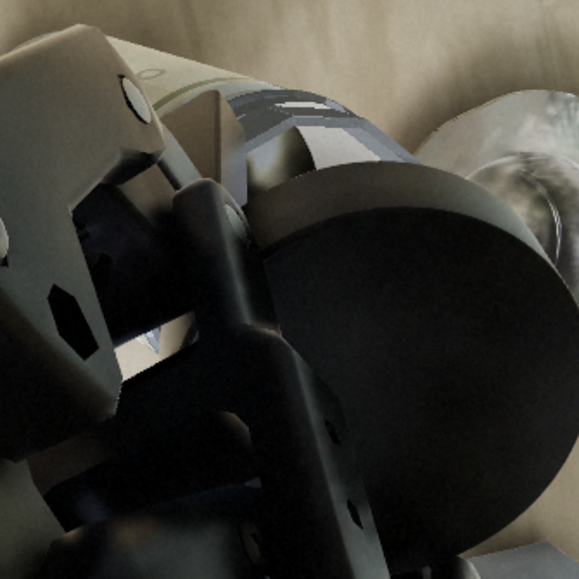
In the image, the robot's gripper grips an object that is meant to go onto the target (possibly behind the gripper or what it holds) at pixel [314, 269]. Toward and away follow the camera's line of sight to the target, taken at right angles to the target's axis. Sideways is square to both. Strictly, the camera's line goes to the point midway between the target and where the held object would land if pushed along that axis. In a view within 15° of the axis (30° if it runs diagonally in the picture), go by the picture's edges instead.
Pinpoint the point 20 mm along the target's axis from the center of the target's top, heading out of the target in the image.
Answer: (386, 305)
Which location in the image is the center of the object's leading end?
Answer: (360, 352)
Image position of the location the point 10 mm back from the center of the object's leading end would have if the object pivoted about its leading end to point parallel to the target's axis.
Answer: (403, 376)
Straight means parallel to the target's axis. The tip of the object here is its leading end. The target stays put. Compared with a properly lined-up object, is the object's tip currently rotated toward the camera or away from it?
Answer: The tip is rotated 11.0° away from the camera.
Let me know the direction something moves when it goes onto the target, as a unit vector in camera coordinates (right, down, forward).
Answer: [-0.44, -0.34, 0.83]
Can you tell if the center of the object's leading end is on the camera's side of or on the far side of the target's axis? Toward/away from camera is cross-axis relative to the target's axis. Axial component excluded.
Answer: camera's side
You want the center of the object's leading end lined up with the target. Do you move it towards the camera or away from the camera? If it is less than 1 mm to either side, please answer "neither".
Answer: away
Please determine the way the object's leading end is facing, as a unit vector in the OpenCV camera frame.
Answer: [-0.11, -0.54, 0.83]
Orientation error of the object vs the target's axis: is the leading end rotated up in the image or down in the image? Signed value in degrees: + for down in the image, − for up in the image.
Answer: -19.4
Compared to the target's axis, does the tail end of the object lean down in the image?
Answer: yes
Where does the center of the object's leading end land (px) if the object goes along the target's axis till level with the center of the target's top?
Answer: (260, 294)
